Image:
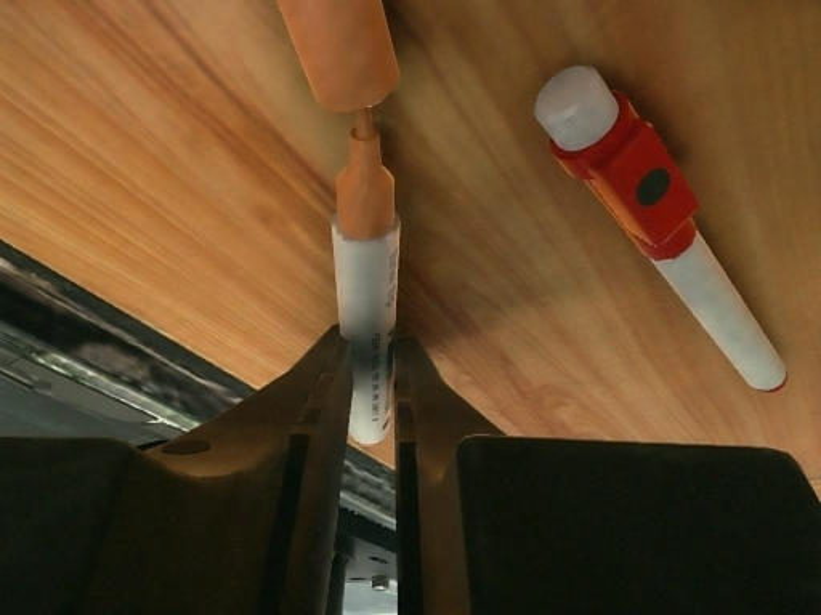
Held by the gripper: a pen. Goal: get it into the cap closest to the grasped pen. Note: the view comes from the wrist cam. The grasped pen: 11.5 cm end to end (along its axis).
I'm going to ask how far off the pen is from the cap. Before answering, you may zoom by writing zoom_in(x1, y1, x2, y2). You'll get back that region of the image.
zoom_in(250, 0, 530, 280)
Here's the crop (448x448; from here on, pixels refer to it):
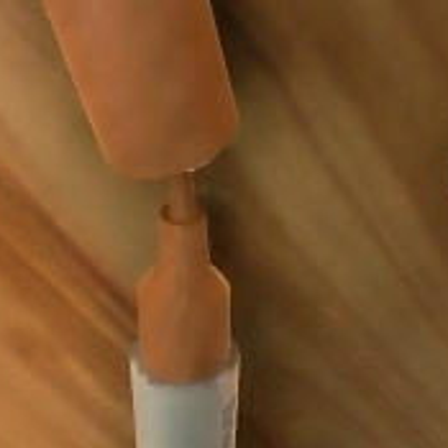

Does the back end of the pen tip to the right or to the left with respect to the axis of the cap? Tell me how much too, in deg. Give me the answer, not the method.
15° left

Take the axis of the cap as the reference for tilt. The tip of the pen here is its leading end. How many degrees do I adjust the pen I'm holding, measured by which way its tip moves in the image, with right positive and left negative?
-15°

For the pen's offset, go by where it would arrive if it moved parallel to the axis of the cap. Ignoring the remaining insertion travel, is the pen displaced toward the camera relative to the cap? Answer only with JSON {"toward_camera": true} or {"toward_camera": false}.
{"toward_camera": false}

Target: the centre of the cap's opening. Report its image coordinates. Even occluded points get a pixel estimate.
(171,138)

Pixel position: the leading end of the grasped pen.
(182,168)

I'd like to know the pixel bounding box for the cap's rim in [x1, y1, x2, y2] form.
[114, 102, 229, 177]

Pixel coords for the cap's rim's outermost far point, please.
(161,107)

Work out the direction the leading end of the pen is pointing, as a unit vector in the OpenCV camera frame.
[0.05, -0.60, -0.79]

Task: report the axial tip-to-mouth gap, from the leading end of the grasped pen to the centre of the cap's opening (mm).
4.7

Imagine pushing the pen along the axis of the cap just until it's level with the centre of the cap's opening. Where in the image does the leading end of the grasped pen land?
(168,125)

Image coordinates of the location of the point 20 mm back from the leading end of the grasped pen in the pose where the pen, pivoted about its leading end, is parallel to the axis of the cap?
(230,319)
